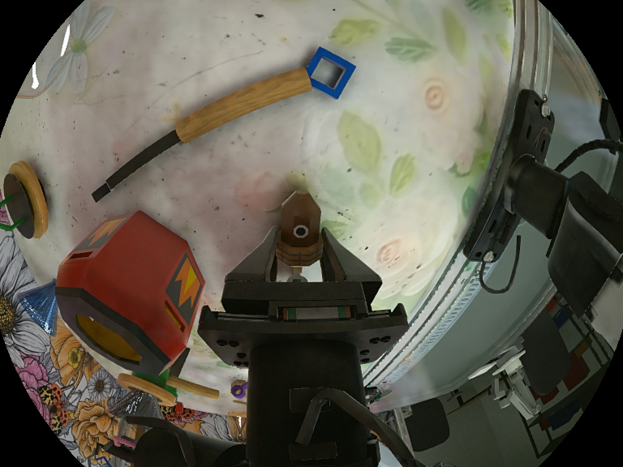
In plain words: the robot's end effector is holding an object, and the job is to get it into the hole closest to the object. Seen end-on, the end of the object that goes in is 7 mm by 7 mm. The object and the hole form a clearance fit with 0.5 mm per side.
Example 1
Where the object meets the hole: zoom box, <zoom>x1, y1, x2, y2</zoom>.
<zoom>250, 210, 350, 310</zoom>
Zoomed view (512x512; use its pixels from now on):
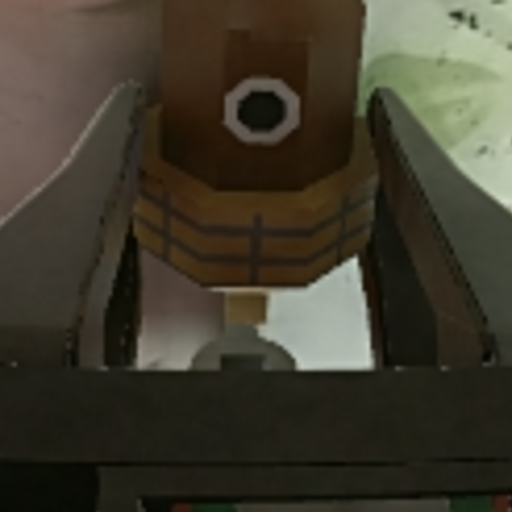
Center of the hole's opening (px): [243, 371]
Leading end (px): [245, 310]
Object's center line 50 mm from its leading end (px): [260, 38]
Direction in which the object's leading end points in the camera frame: [-0.07, 0.87, 0.49]
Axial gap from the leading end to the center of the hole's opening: 9 mm
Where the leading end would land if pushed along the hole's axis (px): [244, 349]
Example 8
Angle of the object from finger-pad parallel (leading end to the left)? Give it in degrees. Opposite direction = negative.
+1
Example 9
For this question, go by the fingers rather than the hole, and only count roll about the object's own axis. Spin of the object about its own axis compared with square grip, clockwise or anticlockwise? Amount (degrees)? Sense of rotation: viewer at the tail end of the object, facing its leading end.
Hard to tell from this view: probably between 28° clockwise and 6° anticlockwise. I'd look again from closer, or from another side.
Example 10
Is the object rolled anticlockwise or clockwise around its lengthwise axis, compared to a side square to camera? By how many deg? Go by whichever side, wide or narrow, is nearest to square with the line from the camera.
Can't tell exactly from this view: probably between 1° clockwise and 33° anticlockwise. A closer look or another angle would help.
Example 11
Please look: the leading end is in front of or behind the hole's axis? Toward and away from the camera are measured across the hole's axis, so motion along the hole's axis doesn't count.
Behind
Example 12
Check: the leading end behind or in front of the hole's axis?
Behind
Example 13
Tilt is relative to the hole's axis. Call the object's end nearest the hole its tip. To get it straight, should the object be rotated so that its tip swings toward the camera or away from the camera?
Away from the camera
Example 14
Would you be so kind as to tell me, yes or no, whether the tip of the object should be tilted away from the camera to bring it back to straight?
Yes
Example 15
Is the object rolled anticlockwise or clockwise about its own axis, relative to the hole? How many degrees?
Hard to tell from this view: probably between 10° clockwise and 24° anticlockwise. A closer look or another angle would help.
